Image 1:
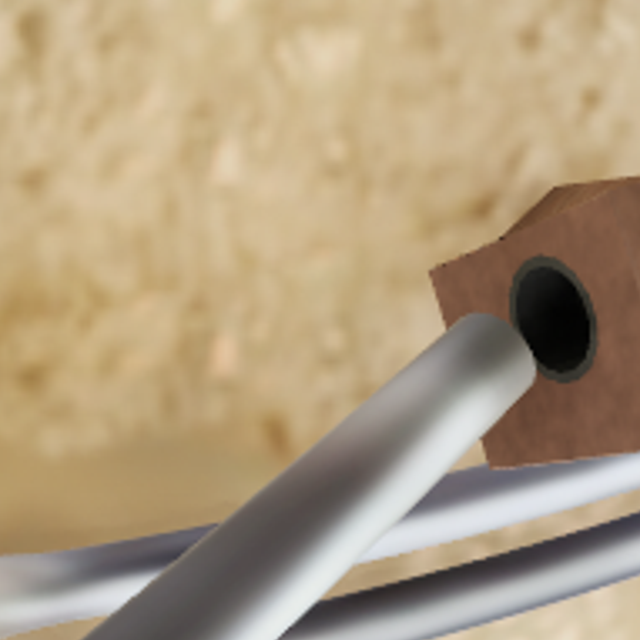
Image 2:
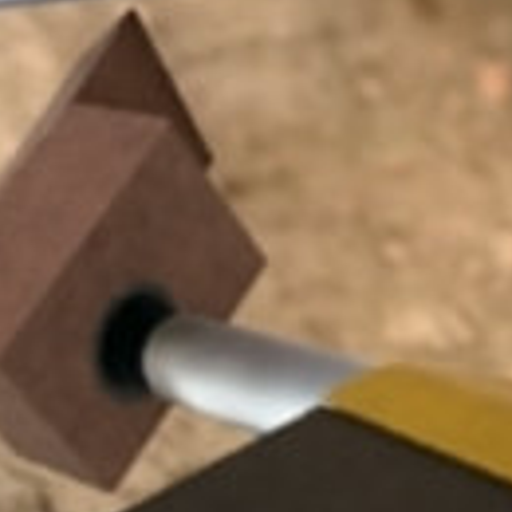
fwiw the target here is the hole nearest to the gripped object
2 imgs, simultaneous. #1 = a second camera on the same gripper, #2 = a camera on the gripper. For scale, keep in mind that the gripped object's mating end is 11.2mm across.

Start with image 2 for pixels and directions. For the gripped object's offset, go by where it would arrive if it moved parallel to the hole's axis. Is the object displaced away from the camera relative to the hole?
No

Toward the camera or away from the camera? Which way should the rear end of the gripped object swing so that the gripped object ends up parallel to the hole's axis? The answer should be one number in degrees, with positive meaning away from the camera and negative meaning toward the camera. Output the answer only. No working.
21
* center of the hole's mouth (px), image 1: (551, 319)
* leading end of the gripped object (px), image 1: (493, 354)
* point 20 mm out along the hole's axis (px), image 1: (417, 361)
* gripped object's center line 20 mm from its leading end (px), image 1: (387, 453)
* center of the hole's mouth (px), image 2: (138, 342)
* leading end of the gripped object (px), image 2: (184, 358)
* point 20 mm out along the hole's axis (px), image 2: (249, 377)
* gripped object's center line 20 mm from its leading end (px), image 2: (256, 382)
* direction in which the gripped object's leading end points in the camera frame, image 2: [-0.36, 0.01, 0.93]
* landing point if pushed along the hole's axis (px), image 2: (127, 341)
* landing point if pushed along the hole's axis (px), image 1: (561, 332)
